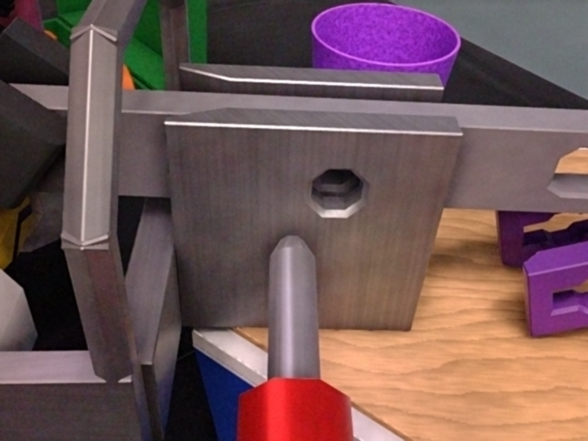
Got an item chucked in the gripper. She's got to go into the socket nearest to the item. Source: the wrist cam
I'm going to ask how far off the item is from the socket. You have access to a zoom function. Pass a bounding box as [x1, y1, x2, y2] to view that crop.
[160, 141, 460, 441]
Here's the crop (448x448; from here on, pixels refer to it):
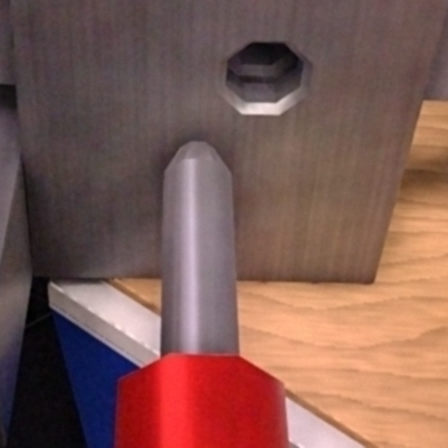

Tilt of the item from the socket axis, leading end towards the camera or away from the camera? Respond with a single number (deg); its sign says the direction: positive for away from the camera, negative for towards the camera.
-4

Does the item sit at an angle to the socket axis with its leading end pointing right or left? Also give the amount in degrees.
0°

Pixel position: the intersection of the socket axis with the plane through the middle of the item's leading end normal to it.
(267, 93)

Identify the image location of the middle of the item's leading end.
(196, 151)

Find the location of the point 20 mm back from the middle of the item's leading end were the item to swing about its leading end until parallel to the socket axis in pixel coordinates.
(198, 276)

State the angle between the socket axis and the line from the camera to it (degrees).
38

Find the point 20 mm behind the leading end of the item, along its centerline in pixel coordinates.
(198, 284)

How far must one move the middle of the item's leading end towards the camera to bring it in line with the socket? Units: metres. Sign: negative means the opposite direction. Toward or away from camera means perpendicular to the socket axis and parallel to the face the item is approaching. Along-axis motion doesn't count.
0.0087

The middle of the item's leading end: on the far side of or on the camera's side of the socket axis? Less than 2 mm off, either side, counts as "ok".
Far side

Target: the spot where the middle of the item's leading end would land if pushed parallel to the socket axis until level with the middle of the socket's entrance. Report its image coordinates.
(196, 136)

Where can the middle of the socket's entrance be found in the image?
(265, 78)

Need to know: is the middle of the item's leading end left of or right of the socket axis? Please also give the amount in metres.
0.0089 m left

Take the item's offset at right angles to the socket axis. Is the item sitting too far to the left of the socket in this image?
Yes

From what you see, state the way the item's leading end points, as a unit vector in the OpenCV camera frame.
[-0.01, -0.70, 0.71]

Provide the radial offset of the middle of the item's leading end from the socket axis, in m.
0.0124
